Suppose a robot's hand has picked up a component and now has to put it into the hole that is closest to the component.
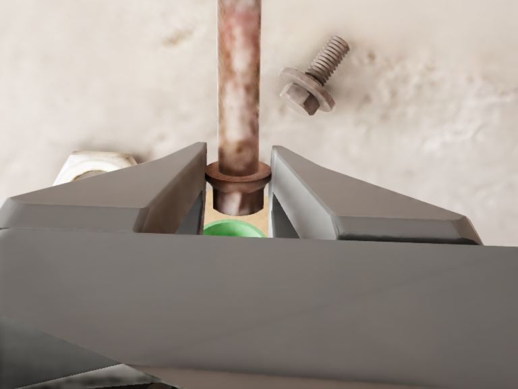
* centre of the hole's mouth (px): (228, 256)
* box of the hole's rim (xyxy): [187, 222, 269, 294]
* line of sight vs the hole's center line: 30 degrees
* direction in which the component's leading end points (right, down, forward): [-0.02, 0.92, 0.38]
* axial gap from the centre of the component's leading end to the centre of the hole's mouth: 16.4 mm
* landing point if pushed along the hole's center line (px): (238, 239)
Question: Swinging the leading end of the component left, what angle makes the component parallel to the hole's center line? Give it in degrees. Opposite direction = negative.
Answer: -1
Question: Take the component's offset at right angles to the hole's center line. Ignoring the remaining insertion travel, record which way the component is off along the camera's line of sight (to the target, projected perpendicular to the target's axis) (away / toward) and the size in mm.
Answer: Away, 5.5 mm
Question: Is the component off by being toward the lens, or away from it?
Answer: Away from the lens, 5.5 mm.
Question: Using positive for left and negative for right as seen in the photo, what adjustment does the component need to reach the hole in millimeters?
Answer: +3.0 mm
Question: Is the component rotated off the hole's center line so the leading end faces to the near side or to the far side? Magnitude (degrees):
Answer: near side, 31 degrees
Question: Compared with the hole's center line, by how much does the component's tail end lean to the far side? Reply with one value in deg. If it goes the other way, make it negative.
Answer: +31
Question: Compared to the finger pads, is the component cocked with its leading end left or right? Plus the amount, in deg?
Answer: right, 2 degrees
